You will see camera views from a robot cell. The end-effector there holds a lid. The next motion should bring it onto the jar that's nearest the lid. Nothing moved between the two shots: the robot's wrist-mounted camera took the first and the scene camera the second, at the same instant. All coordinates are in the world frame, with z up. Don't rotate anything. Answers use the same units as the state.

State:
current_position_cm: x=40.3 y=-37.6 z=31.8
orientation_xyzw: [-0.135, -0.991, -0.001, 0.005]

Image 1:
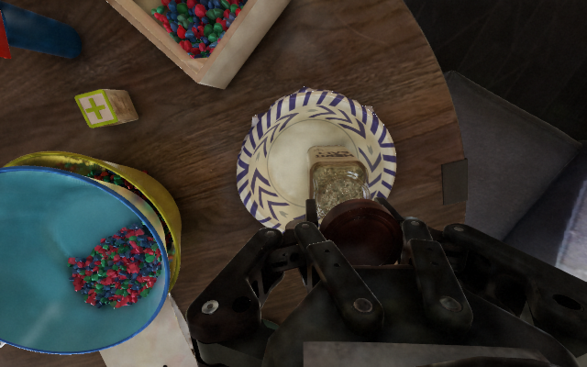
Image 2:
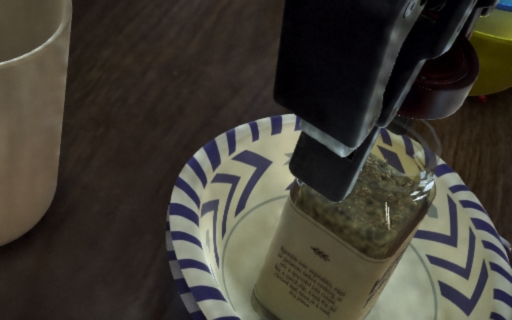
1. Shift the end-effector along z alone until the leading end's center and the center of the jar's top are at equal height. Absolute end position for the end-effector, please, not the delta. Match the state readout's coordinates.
x=40.3 y=-37.6 z=29.3

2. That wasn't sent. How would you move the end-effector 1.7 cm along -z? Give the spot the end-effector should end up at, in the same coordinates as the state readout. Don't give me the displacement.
x=40.3 y=-37.6 z=30.1
